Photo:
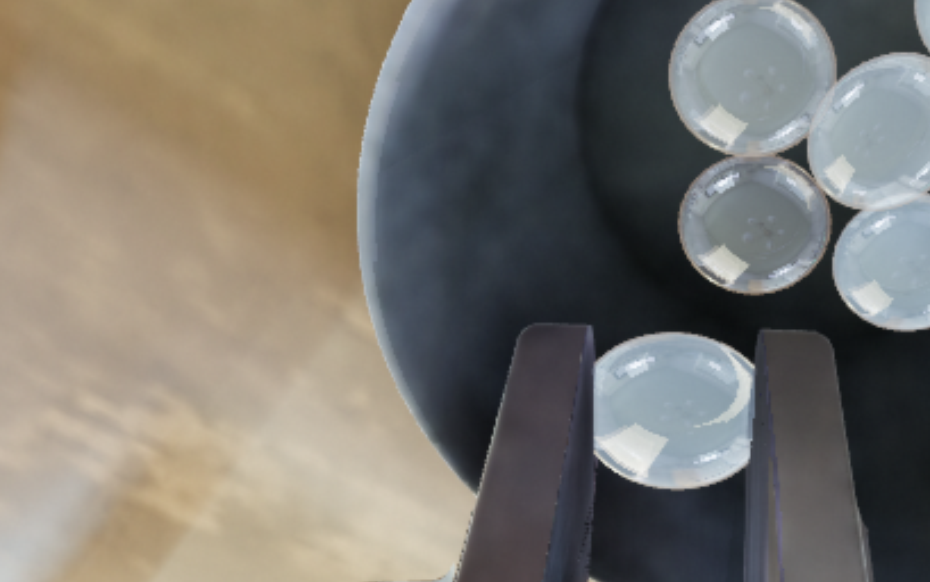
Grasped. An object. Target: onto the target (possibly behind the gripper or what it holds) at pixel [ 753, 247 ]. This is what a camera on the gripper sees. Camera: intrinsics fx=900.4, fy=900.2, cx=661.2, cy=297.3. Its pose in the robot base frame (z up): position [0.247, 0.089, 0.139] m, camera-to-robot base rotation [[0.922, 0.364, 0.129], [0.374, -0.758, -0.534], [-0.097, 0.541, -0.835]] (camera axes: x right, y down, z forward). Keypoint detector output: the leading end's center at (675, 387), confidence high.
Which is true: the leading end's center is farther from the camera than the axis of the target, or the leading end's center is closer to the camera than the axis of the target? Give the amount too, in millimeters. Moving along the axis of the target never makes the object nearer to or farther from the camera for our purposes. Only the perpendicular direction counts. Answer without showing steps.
Farther, 3.2 mm
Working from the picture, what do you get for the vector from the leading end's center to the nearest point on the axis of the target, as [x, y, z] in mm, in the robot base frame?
[5.8, 5.5, 0.0]
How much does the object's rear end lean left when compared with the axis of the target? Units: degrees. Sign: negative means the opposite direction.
-3.0
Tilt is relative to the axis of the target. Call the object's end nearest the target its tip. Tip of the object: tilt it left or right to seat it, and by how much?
Right by 3.0°
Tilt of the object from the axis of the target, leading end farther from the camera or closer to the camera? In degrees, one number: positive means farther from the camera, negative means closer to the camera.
-8.2
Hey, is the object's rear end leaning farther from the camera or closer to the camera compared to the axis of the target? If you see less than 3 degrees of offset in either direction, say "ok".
Farther
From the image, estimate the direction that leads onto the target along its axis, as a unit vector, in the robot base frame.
[0.00, 0.00, -1.00]
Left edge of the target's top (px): (706, 244)
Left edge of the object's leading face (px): (587, 382)
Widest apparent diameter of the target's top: 94 px
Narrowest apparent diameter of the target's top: 81 px
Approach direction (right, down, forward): [0.10, -0.54, 0.84]
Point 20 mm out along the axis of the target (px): (751, 344)
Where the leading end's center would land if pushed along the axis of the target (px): (691, 265)
